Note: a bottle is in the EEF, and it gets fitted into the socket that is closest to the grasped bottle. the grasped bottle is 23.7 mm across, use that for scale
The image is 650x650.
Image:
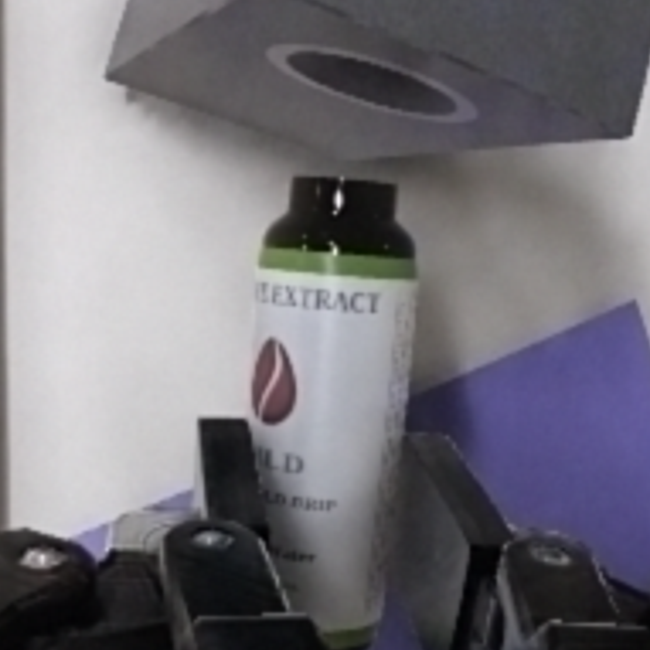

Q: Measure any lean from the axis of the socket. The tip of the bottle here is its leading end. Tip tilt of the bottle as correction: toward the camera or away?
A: As correction, the tip should be tilted 5° away from the camera.
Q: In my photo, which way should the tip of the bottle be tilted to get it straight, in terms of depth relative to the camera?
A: Away from the camera
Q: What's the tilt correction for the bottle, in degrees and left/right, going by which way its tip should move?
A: 12° right
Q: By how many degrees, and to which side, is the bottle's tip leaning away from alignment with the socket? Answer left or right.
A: 12 degrees, left
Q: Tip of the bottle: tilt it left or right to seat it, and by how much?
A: Right by 12°
